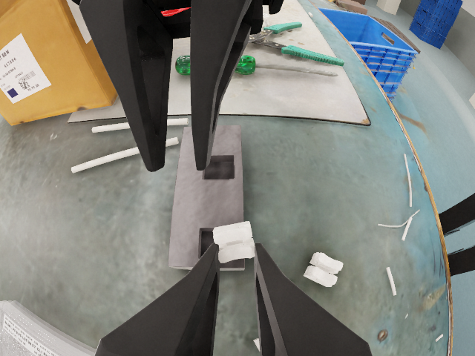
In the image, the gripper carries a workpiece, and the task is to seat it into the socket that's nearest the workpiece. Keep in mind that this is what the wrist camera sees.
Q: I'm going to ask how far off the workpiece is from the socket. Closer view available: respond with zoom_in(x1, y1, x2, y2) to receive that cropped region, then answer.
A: zoom_in(170, 190, 300, 320)
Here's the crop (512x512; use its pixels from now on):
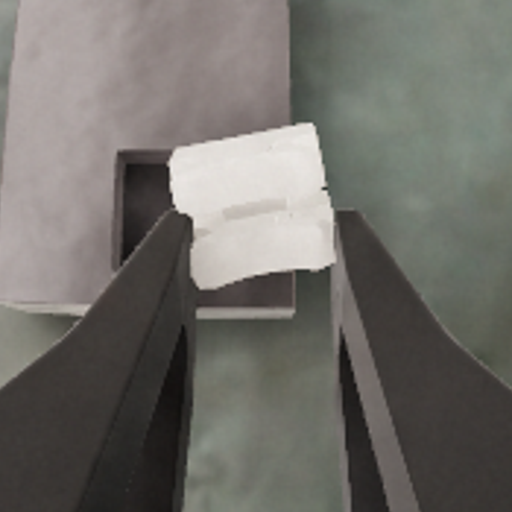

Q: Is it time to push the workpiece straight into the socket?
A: Not yet. Swing the workpiece's rear end 27° toward the top of the picture, pivoting on its bottom. Twist it 11° clockwise, as seen from its rear end. Shift the workpiece 11 mm to the left and 1 mm toward the bottom of the picture. Then guide it straight in.

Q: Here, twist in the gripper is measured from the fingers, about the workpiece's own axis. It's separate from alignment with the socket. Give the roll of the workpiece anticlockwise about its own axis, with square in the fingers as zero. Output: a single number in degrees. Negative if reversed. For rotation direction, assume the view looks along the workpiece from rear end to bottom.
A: 11

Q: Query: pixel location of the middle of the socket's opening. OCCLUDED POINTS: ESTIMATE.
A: [183, 210]

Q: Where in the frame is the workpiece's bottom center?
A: [256, 193]

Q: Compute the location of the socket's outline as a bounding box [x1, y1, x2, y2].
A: [110, 149, 256, 273]

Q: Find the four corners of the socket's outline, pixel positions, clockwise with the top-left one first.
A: [115, 149], [255, 149], [256, 273], [110, 271]

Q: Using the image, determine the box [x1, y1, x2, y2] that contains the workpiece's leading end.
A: [175, 121, 336, 262]

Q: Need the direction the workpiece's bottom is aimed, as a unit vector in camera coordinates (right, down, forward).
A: [0.02, 0.02, 1.00]

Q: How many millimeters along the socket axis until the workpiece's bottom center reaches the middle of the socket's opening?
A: Hard to tell from nearly end-on: about 0 to 14 mm. A look from the side would settle it.

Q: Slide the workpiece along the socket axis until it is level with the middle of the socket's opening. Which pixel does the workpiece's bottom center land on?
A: [257, 203]
